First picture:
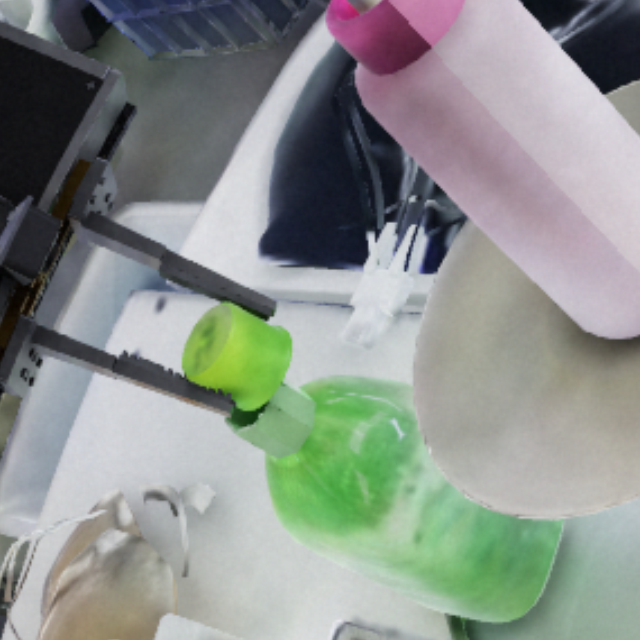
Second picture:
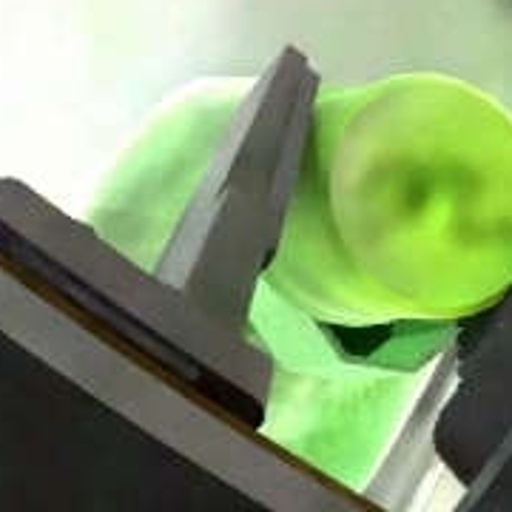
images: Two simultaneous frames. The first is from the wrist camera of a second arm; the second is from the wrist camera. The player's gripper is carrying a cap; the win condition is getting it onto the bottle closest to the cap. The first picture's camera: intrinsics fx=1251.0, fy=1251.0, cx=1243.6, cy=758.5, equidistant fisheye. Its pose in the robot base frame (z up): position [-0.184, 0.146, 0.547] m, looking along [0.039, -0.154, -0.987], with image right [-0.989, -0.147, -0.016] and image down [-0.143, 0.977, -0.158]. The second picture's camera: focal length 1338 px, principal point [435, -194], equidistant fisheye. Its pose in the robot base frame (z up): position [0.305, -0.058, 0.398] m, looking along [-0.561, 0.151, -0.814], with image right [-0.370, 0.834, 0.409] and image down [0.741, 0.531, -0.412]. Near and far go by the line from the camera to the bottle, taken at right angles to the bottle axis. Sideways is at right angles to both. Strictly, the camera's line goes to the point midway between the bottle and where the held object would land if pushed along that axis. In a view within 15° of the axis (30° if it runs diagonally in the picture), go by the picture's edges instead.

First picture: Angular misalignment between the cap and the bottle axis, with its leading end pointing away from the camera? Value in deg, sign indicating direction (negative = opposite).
-1
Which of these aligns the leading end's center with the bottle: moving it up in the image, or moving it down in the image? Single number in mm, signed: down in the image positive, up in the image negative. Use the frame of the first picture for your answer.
+13.3
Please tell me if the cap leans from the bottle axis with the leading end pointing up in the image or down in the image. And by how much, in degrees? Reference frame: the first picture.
1° up
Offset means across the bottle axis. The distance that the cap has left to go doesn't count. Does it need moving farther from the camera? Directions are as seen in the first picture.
Yes.
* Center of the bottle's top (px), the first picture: [248, 398]
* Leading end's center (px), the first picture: [262, 368]
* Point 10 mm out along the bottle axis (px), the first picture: [233, 389]
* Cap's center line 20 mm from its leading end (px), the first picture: [231, 349]
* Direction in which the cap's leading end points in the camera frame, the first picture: [0.04, 0.16, 0.99]
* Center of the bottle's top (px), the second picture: [391, 279]
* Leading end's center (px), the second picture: [349, 207]
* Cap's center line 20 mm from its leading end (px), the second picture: [398, 189]
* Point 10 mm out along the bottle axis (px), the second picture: [416, 272]
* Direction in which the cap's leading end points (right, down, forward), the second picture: [-0.40, 0.39, 0.83]
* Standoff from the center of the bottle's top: 3.2 mm
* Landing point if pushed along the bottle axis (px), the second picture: [342, 210]
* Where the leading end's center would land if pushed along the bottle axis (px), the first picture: [267, 372]
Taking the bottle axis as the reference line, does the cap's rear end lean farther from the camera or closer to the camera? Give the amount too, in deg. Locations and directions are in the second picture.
1° closer
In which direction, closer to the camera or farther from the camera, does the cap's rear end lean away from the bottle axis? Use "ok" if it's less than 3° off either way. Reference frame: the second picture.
ok
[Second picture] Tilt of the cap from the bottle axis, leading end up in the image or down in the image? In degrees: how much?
1° up
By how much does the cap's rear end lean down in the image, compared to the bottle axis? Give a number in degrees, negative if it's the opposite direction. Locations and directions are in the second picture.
+1
